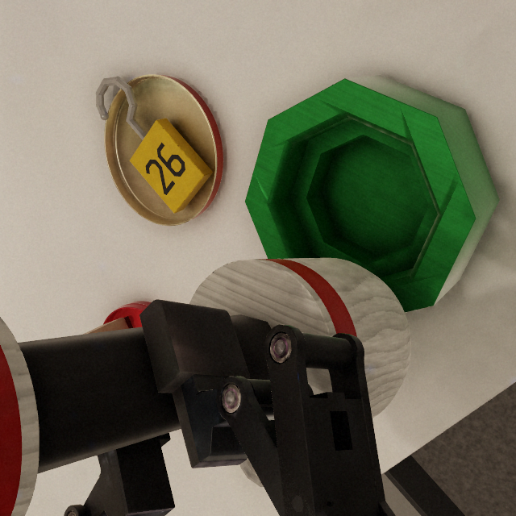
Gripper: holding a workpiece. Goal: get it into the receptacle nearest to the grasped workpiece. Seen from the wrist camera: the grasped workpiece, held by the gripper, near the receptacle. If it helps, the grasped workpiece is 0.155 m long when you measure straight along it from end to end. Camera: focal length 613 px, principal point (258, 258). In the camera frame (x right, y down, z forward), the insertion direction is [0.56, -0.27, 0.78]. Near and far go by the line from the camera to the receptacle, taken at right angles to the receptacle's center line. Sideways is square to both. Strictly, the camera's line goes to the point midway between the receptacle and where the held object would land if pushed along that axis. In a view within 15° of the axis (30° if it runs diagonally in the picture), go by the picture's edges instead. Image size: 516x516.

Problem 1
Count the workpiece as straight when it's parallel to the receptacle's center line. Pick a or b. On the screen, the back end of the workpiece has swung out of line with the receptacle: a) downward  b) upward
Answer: b
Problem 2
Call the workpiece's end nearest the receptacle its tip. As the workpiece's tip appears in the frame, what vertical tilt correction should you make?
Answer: Tip tilted up
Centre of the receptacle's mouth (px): (346, 208)
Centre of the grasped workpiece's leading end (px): (340, 339)
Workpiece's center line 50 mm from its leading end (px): (239, 361)
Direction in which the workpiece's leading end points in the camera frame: [0.63, -0.01, 0.78]
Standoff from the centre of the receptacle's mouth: 15.4 mm
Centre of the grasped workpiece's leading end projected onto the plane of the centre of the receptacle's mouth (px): (361, 322)
